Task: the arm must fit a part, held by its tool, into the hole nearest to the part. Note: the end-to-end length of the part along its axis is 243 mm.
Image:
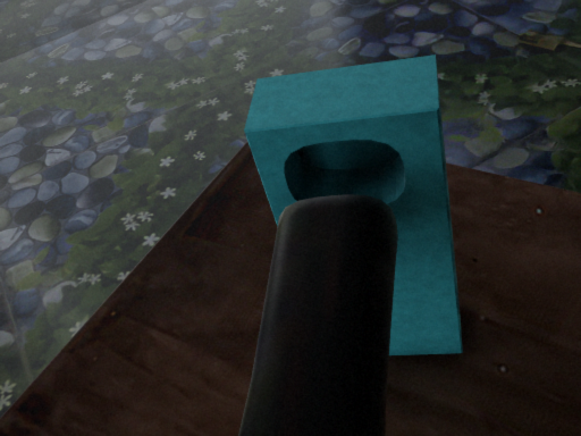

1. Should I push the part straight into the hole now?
No. Tilt the part's tail end 8.2 degrees away from the camera, pivoting on its leading end. Shift the part 3.9 mm toward the camera. Then slide it straight in.
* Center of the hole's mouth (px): [344, 177]
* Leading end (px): [338, 226]
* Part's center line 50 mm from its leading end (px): [319, 388]
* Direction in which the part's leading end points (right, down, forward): [0.13, -0.60, 0.79]
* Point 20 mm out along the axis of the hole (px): [339, 233]
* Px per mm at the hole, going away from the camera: 2.9
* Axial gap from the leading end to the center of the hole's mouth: 14.1 mm
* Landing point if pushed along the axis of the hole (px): [341, 188]
